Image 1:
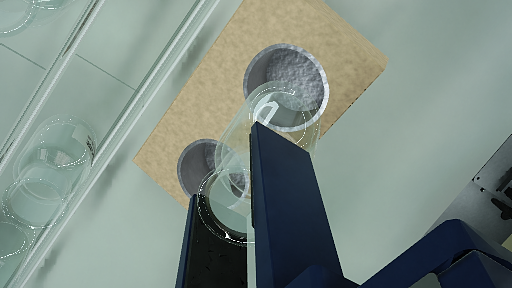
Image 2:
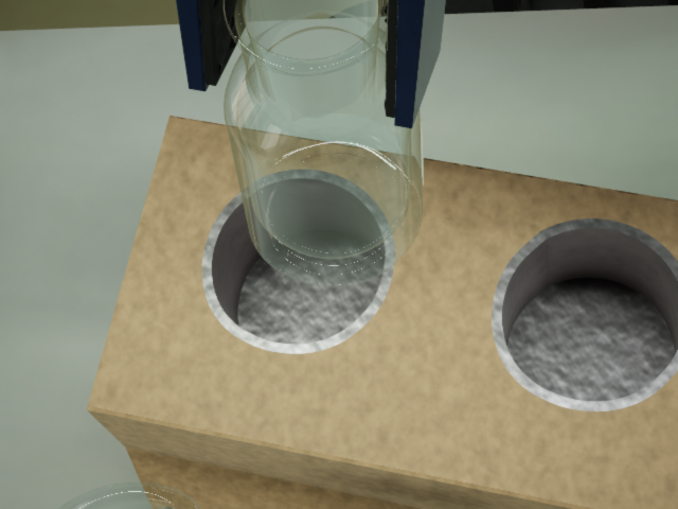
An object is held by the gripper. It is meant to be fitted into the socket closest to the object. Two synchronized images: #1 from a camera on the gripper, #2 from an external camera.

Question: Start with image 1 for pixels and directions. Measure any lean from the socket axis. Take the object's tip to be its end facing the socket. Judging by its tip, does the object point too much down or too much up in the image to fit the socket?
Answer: up
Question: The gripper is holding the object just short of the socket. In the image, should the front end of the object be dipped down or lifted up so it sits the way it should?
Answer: down
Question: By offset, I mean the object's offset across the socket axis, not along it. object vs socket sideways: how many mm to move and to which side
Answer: 2.1 mm, left
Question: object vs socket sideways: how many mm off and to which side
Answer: 2.1 mm, right
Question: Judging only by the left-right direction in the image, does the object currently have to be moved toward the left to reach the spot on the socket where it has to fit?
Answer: Yes
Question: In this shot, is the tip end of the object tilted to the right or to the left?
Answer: It's tilted to the left.
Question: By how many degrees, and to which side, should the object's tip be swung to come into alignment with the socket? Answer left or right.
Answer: 5.6 degrees, right
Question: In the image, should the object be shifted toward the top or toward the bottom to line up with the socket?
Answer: Toward the top
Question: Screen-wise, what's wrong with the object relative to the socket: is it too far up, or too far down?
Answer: It's too far down on the screen.
